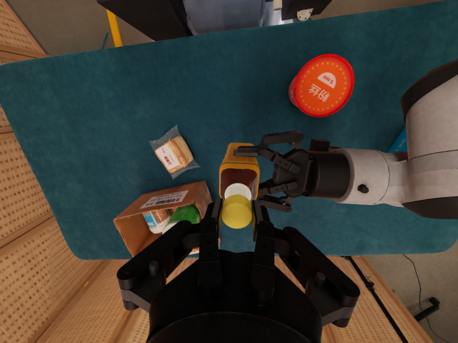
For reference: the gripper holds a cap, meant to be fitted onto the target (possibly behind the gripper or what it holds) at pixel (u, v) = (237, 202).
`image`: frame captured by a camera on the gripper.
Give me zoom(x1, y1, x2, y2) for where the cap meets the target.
zoom(190, 140, 290, 240)
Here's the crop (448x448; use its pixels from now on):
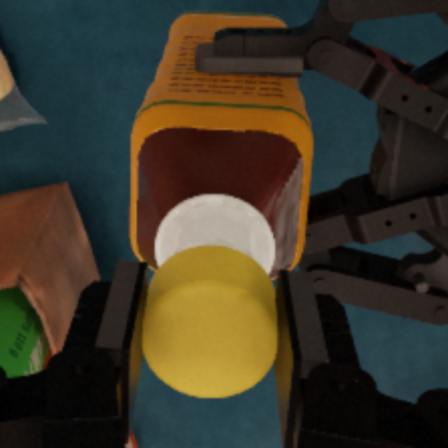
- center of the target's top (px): (212, 281)
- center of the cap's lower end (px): (211, 302)
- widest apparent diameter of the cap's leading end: 130 px
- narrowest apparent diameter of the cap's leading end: 111 px
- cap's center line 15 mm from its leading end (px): (209, 338)
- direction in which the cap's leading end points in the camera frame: [0.07, -0.35, 0.93]
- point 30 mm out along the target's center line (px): (208, 350)
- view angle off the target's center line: 30°
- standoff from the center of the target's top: 0.013 m
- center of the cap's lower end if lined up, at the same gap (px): (210, 309)
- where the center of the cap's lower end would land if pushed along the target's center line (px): (213, 274)
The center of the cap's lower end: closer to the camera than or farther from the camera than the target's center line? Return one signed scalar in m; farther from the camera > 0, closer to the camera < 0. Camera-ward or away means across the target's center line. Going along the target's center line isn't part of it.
-0.002
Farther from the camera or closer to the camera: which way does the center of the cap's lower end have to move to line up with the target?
farther
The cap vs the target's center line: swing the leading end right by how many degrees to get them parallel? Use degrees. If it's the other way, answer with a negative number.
0
